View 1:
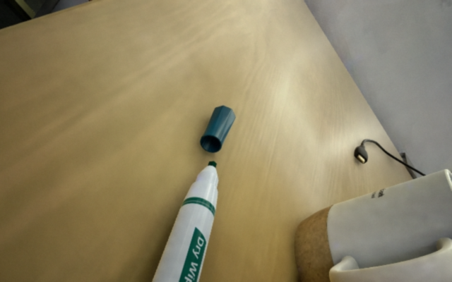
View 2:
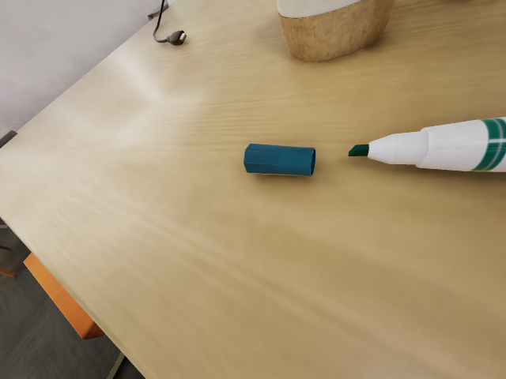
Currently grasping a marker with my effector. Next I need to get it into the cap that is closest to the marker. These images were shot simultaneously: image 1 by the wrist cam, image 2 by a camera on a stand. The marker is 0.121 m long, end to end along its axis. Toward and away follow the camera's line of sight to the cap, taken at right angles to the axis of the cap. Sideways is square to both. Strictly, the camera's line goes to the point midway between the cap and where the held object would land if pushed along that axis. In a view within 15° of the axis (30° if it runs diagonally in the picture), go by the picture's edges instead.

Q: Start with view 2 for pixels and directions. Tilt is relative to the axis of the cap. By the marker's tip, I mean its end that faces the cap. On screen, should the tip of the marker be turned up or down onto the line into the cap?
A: up
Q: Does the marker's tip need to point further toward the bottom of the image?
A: No
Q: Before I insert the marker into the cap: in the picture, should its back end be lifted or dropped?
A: Dropped
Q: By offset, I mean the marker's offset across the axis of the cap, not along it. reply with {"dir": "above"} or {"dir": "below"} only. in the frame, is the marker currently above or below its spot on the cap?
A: {"dir": "above"}
